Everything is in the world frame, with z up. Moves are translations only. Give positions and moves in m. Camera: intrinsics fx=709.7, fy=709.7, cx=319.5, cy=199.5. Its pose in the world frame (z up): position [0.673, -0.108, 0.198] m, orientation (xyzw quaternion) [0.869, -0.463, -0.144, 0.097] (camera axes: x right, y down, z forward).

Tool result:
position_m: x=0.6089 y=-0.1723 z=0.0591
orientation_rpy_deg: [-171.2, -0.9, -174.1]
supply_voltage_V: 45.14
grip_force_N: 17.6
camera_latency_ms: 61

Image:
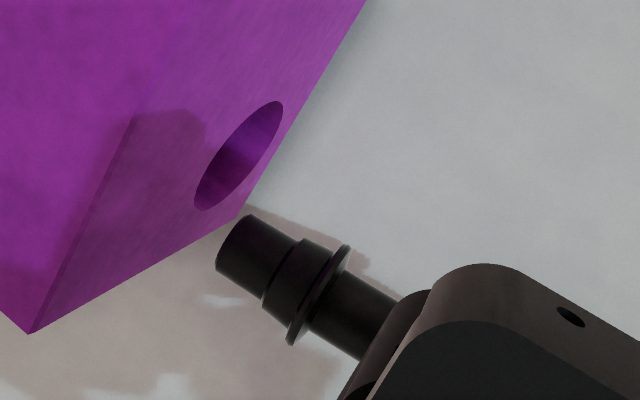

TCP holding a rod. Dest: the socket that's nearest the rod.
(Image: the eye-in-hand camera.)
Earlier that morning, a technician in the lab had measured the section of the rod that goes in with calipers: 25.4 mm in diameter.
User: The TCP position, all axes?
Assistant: x=0.6089 y=-0.1723 z=0.0591
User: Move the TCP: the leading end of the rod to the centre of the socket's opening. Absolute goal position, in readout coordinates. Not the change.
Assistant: x=0.6222 y=-0.1629 z=0.0474
